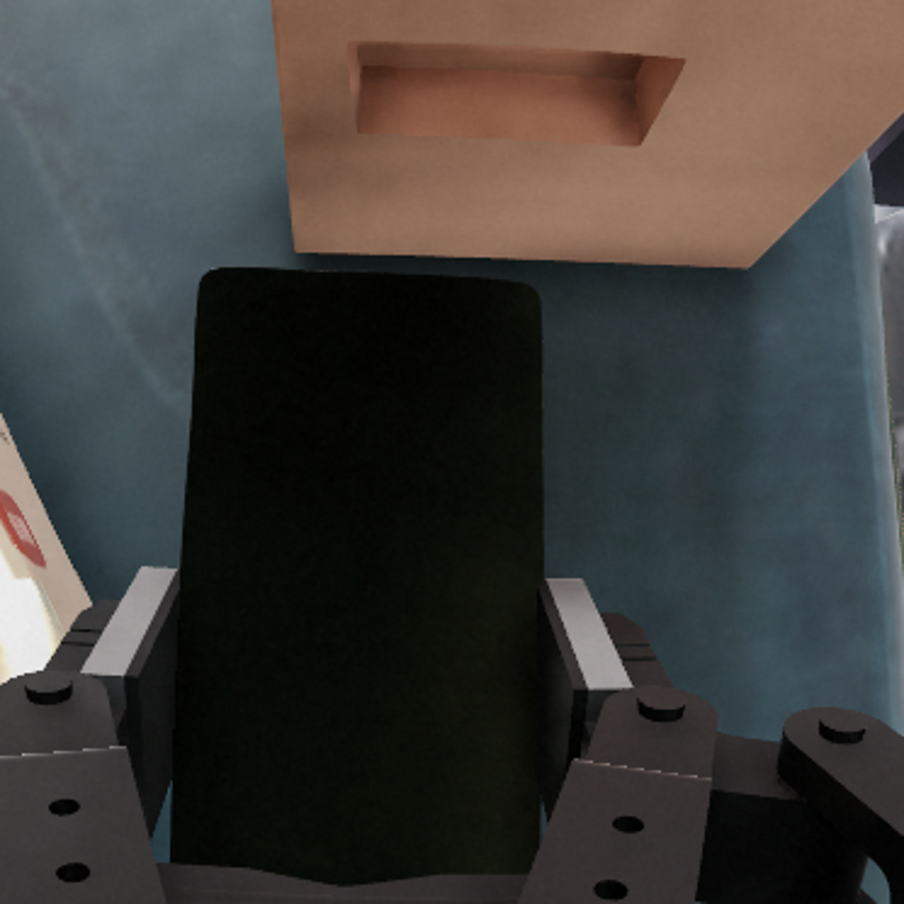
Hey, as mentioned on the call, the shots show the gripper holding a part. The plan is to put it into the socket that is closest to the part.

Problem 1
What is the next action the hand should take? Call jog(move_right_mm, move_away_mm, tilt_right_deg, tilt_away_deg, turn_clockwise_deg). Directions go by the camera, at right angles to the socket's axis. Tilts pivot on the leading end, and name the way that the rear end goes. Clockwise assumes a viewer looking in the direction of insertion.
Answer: jog(21.9, -4.9, 0, 2, -3)
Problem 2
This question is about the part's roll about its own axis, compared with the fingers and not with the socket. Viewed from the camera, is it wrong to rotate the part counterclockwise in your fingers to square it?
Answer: No
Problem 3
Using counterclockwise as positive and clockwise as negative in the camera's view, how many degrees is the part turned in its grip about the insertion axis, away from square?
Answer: -4.7°
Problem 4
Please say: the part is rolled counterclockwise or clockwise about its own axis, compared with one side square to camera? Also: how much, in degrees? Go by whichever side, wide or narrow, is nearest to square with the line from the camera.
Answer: clockwise, 3.8°
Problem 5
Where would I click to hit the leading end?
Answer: (365, 304)
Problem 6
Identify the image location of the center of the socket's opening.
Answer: (507, 96)
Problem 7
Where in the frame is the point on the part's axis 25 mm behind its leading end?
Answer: (360, 466)
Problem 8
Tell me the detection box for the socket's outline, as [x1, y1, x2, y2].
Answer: [345, 39, 690, 147]
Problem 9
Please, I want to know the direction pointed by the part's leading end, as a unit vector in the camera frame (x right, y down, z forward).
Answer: [0.03, -0.97, 0.25]
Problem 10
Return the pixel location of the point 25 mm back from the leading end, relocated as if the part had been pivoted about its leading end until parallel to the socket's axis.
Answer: (362, 467)
